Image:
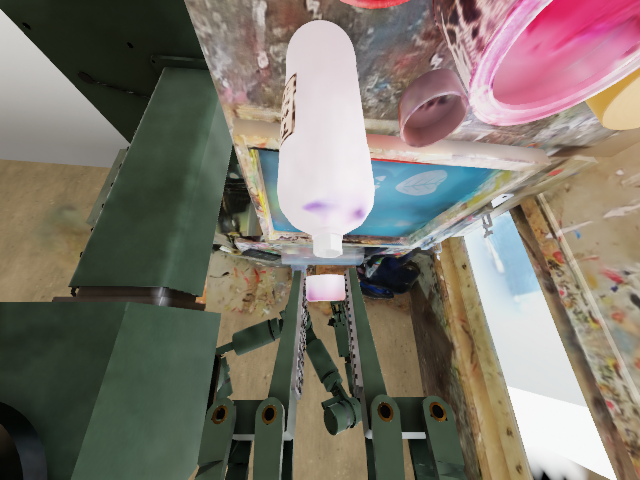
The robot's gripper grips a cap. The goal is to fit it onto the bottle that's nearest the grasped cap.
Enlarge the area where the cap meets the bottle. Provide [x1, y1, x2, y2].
[260, 200, 360, 300]
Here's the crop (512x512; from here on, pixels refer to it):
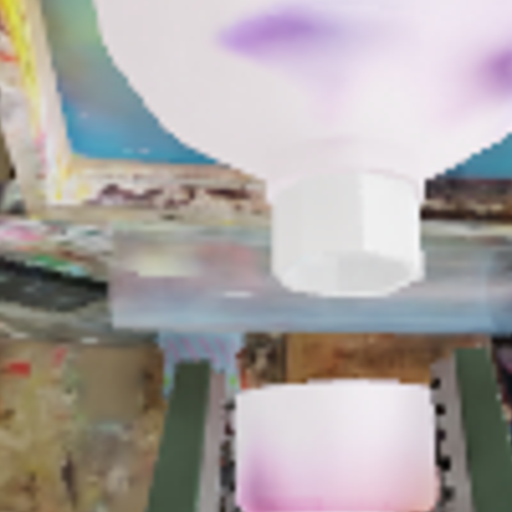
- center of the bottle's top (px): [348, 275]
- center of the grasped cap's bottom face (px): [333, 395]
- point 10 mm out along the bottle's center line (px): [349, 340]
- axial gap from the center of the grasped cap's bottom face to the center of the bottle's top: 19 mm
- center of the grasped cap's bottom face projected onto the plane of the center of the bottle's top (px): [331, 264]
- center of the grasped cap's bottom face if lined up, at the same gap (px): [351, 403]
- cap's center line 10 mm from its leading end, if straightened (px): [335, 469]
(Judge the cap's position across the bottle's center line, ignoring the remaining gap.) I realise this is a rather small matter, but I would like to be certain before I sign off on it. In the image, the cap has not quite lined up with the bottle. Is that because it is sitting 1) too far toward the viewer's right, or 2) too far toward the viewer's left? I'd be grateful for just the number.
2
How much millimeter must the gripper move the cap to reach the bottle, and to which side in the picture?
2 mm to the right
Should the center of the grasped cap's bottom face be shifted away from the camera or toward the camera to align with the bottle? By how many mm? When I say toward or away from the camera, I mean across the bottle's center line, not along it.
Unclear from this view: somewhere between 1 mm away and 12 mm away. I'd look again from closer, or from another side.
